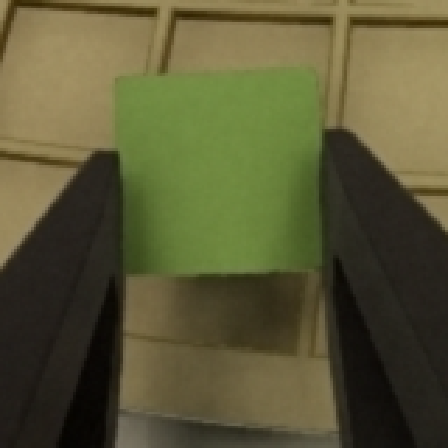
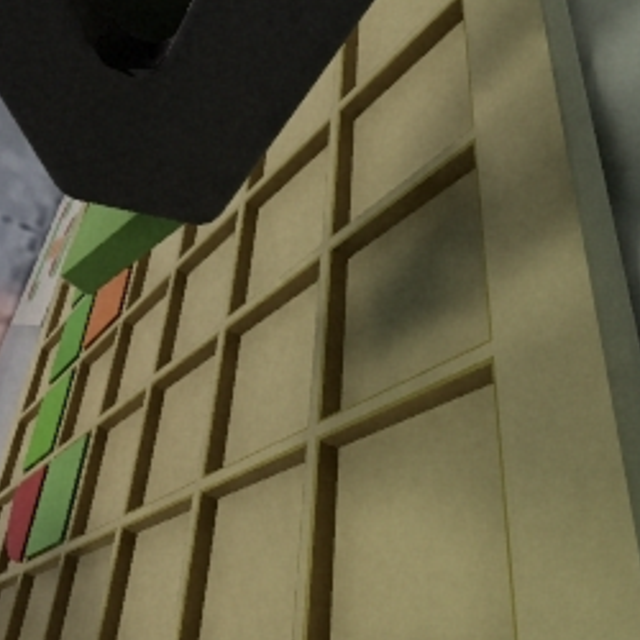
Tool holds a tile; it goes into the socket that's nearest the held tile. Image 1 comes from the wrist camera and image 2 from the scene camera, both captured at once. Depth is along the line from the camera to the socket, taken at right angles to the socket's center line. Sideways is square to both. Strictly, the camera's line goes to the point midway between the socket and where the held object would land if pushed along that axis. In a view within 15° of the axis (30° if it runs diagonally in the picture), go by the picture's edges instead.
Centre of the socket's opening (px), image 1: [213, 258]
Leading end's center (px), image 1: [220, 175]
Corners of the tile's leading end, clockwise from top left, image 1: [118, 82], [316, 72], [329, 269], [118, 276]
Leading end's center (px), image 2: [184, 169]
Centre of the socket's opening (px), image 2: [393, 285]
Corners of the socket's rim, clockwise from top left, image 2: [330, 249], [472, 142], [487, 338], [319, 419]
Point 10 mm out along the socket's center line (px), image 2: [328, 249]
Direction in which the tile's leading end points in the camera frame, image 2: [0.66, 0.53, 0.53]
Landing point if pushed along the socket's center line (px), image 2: [368, 271]
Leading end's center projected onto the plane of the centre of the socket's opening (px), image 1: [250, 231]

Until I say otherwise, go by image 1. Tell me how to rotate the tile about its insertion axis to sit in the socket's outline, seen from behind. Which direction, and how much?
Clockwise, 9 degrees

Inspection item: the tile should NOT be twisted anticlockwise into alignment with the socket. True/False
True

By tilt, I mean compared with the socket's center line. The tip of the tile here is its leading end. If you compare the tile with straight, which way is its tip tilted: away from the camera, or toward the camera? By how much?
Away from the camera, 13 degrees

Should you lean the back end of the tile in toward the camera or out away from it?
away

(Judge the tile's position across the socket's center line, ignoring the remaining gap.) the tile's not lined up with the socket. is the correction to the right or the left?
to the left

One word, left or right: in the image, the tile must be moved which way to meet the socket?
left

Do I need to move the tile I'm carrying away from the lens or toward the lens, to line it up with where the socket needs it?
I need to move it toward the lens.

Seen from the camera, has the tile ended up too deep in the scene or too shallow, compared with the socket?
Too deep

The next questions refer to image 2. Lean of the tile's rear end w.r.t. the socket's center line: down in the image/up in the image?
Up

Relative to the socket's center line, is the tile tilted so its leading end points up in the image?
No

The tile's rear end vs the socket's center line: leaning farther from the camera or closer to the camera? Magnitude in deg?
2 degrees closer

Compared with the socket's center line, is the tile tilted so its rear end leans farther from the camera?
No
